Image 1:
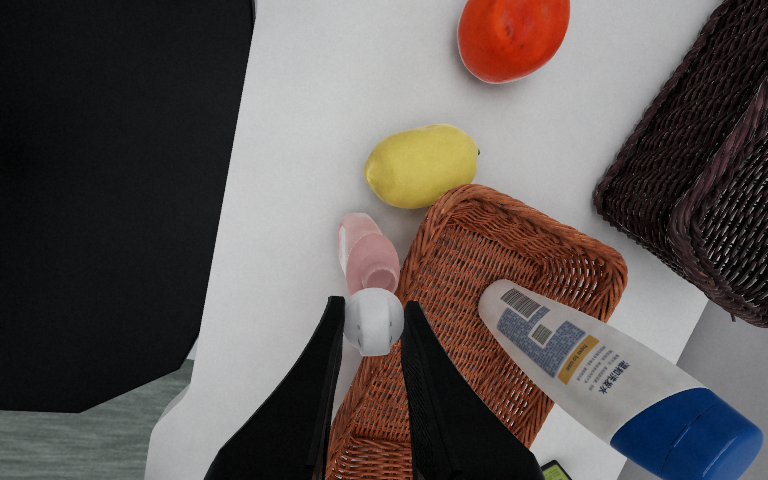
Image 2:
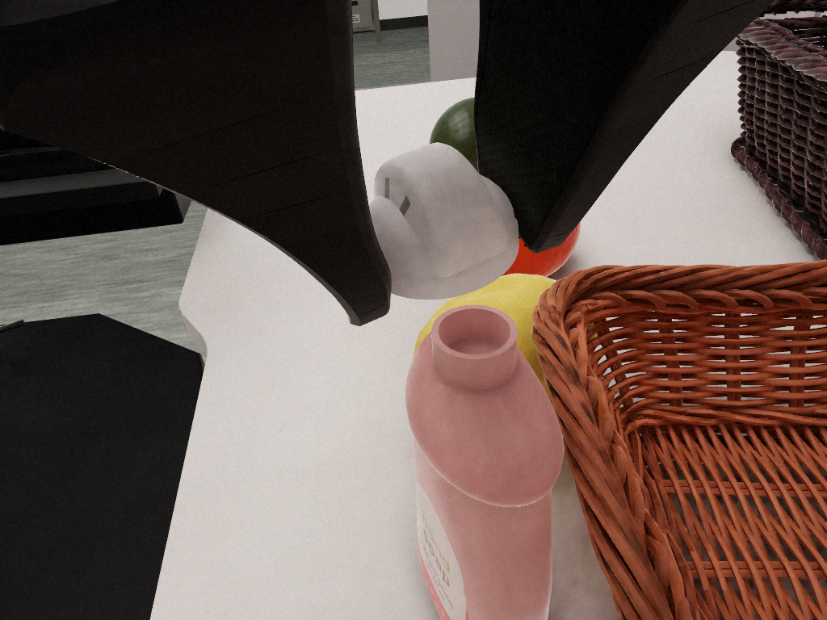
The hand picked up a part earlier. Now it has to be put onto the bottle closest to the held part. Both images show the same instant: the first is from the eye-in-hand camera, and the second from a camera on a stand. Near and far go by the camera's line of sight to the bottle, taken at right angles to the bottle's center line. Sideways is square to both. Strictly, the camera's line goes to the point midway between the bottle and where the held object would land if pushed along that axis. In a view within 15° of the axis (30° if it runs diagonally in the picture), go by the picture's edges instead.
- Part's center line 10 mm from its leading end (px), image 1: (374, 327)
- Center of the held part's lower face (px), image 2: (441, 252)
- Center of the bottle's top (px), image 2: (473, 330)
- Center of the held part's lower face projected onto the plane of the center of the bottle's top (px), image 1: (364, 292)
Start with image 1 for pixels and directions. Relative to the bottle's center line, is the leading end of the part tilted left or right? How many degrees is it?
7° right
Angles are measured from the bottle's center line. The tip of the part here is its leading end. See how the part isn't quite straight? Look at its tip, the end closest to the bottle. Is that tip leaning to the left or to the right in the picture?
Right
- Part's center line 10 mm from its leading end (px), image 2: (433, 205)
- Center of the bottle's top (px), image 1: (381, 283)
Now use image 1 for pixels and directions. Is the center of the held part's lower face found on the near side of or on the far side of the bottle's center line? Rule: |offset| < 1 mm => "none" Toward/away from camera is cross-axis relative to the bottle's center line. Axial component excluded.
none
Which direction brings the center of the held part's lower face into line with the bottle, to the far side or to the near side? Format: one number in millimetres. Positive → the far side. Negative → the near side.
-0.5
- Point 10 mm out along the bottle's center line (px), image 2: (473, 293)
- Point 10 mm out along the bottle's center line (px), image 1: (385, 290)
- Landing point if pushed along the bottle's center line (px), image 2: (445, 355)
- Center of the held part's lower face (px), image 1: (372, 315)
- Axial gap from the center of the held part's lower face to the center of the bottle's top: 25.3 mm
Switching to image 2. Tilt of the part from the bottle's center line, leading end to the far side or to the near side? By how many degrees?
4° to the far side
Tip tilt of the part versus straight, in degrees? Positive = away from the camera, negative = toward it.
+4°
